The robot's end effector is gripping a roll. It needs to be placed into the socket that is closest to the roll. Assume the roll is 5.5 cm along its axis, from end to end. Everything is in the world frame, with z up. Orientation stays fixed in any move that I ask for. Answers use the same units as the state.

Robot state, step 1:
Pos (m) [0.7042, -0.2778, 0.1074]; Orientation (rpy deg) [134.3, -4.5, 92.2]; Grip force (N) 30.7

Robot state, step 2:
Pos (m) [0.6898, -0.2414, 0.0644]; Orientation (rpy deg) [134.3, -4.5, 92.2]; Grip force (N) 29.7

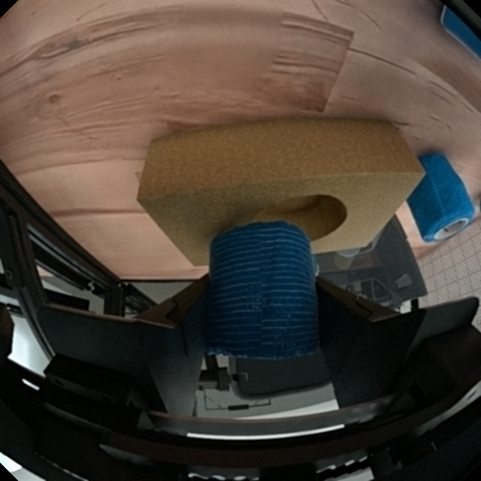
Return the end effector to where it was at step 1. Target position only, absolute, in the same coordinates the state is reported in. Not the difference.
[0.7042, -0.2778, 0.1074]
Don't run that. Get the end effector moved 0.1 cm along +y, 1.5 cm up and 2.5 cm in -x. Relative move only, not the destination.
[-0.0250, 0.0010, 0.0150]
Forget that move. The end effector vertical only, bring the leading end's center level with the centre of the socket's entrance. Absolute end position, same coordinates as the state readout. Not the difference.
[0.6898, -0.2414, 0.0584]
